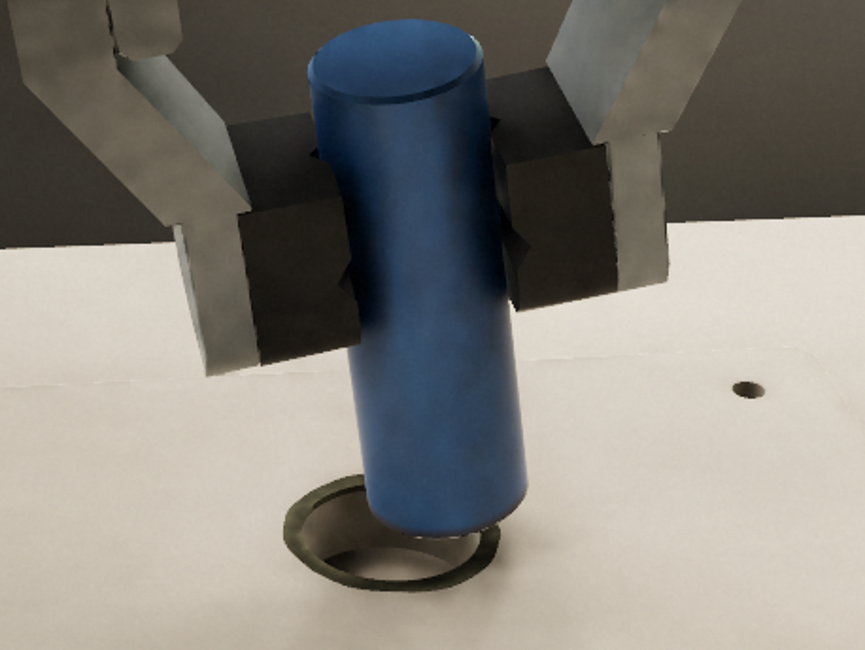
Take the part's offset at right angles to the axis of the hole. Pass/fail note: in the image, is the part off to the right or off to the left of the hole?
Off to the right

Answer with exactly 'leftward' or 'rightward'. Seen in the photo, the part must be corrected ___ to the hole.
leftward

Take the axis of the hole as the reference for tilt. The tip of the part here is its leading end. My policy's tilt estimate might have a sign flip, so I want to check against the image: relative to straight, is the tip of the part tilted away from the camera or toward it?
The tip is tilted away from the camera.

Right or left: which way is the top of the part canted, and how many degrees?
Left, 9 degrees

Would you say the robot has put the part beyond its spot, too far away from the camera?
No

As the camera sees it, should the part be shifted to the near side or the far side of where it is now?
the far side

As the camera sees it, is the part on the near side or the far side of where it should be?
the near side
